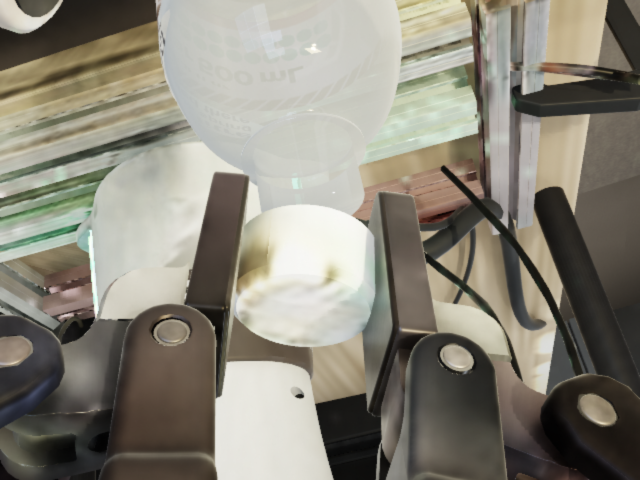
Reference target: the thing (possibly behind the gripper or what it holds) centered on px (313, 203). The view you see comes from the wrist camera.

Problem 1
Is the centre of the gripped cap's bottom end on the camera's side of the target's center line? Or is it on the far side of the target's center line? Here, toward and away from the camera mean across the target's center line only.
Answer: Camera's side

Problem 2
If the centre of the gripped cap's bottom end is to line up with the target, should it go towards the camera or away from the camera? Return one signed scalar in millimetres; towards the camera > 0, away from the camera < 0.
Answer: -16
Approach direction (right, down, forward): [-0.17, -0.86, 0.49]
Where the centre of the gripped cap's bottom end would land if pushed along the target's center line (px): x=291, y=165
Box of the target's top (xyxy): [260, 172, 364, 231]
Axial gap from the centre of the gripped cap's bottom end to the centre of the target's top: 21 mm
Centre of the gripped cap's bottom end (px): x=307, y=251

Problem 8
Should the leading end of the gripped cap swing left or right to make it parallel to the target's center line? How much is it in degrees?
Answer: Left, 11°

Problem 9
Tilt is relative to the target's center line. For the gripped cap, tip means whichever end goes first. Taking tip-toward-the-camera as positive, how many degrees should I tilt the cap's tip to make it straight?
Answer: 10 degrees

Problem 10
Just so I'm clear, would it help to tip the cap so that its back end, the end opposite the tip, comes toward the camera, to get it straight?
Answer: No
